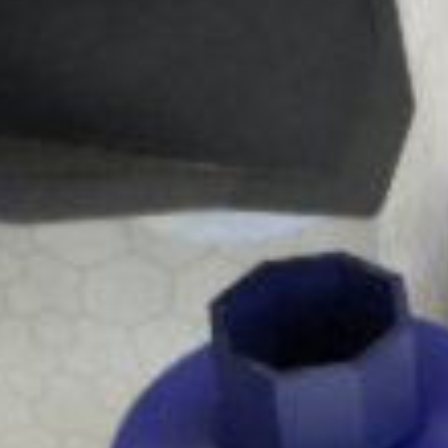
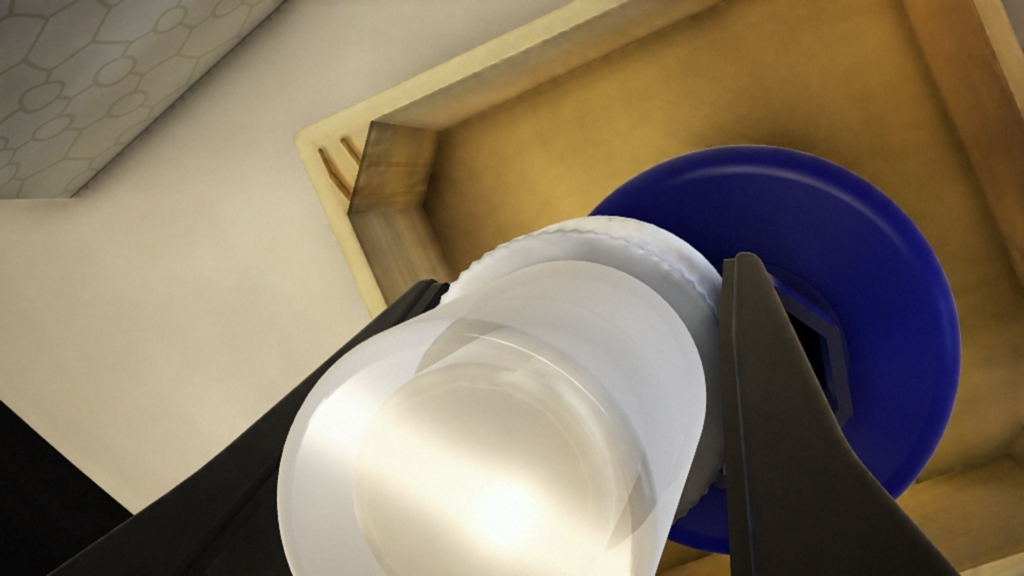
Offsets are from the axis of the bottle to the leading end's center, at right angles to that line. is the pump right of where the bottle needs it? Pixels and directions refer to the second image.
no
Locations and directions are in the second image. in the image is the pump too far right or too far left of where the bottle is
too far left
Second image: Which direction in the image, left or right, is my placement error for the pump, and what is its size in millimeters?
Left, 14 mm
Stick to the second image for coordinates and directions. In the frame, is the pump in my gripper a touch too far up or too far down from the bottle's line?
up
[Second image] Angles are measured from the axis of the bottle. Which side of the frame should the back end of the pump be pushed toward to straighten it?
Right
